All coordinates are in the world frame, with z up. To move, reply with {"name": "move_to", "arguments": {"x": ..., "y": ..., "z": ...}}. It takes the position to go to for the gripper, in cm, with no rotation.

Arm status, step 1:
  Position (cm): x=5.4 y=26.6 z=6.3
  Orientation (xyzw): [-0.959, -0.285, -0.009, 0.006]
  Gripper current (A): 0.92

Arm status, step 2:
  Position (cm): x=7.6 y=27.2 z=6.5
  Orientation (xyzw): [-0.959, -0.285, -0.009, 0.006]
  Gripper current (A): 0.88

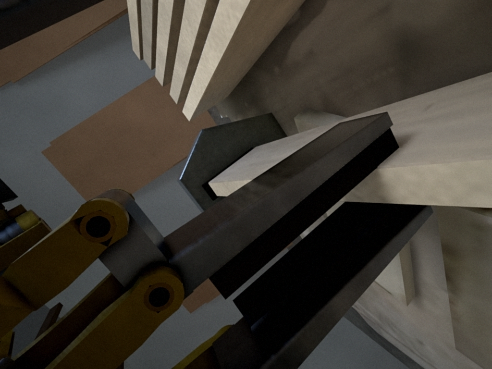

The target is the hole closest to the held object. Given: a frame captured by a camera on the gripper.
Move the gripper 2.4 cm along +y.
{"name": "move_to", "arguments": {"x": 7.6, "y": 29.6, "z": 6.5}}
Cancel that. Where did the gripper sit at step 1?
x=5.4 y=26.6 z=6.3
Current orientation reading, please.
[-0.959, -0.285, -0.009, 0.006]
